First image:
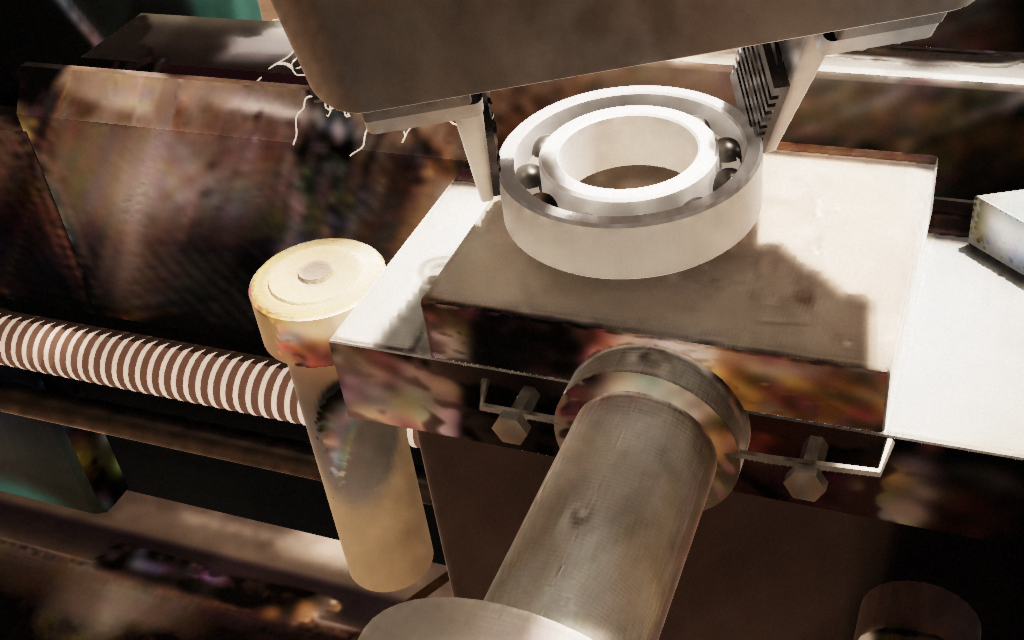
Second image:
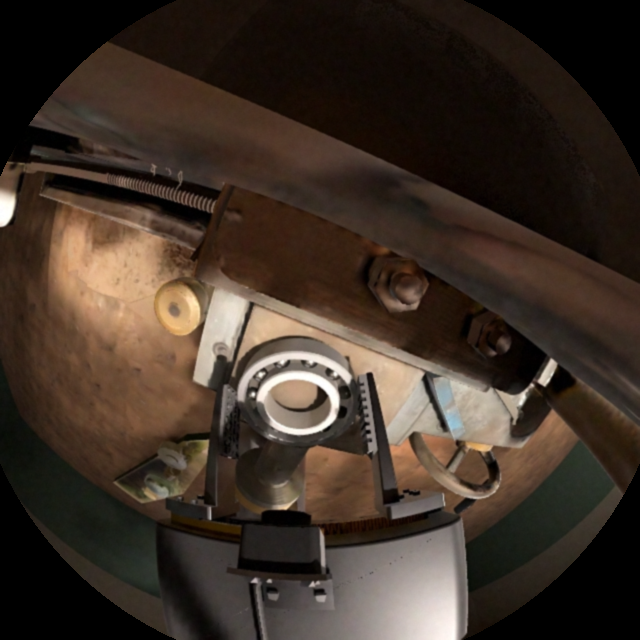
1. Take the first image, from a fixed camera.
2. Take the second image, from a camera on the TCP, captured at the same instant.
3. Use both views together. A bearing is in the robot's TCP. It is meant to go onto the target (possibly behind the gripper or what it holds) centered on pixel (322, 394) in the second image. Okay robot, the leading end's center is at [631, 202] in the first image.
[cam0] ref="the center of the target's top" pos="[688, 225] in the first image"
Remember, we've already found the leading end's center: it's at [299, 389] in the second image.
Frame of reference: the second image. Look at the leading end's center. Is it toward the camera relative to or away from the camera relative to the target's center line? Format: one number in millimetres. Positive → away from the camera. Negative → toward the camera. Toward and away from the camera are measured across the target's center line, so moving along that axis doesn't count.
-7.0

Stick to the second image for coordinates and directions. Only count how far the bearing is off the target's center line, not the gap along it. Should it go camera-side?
No.

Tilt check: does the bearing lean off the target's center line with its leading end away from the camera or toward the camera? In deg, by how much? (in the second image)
toward, 1.2°
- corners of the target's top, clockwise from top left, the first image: [544, 120], [939, 155], [891, 373], [416, 301]
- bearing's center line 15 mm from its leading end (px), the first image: [628, 155]
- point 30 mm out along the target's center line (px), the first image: [685, 127]
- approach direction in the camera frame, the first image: [0.11, 0.78, 0.61]
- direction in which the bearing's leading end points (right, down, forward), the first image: [0.12, 0.77, 0.63]
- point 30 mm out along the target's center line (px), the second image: [324, 425]
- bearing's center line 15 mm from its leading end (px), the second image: [297, 404]
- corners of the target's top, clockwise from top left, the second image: [258, 290], [433, 361], [364, 456], [220, 414]
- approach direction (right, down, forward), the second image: [-0.03, -0.32, 0.95]
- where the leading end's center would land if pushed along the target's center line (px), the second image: [299, 385]
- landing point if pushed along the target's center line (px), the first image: [632, 216]
